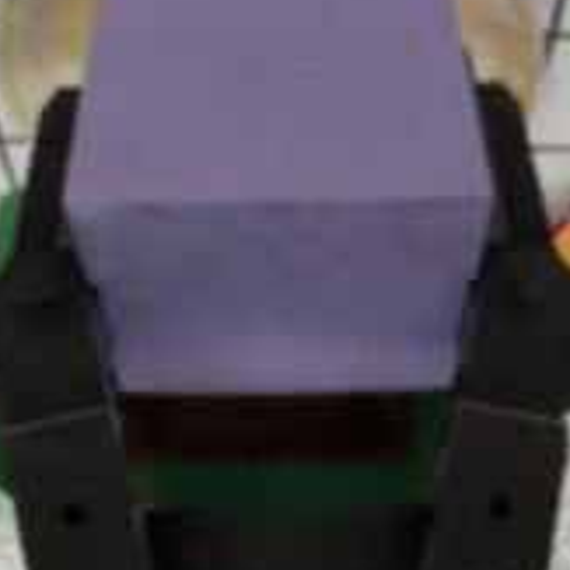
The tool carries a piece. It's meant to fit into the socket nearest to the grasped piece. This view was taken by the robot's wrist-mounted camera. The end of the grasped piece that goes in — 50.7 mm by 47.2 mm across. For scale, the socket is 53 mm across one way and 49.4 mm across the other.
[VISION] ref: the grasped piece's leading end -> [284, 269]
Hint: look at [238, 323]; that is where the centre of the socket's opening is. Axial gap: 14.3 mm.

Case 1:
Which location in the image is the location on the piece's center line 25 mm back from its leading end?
[284, 174]

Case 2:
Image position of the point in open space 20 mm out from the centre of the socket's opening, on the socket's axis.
[234, 262]

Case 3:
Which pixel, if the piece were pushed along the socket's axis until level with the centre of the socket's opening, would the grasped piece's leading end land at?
[284, 312]

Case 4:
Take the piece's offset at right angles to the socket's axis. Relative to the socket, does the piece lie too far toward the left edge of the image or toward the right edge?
It lies too far toward the right edge.

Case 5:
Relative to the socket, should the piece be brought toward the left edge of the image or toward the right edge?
It should be brought toward the left edge.

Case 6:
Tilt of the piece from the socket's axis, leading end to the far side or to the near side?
near side

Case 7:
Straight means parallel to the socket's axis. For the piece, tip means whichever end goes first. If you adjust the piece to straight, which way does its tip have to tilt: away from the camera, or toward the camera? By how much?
Away from the camera, 1.6 degrees

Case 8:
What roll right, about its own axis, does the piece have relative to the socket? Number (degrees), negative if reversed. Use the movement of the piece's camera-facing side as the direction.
0.1

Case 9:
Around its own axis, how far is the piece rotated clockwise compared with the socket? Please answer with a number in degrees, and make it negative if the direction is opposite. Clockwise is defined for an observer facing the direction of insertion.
-0.1

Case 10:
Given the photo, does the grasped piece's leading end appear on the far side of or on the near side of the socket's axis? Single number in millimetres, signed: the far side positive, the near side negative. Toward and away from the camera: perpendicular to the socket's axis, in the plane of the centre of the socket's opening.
2
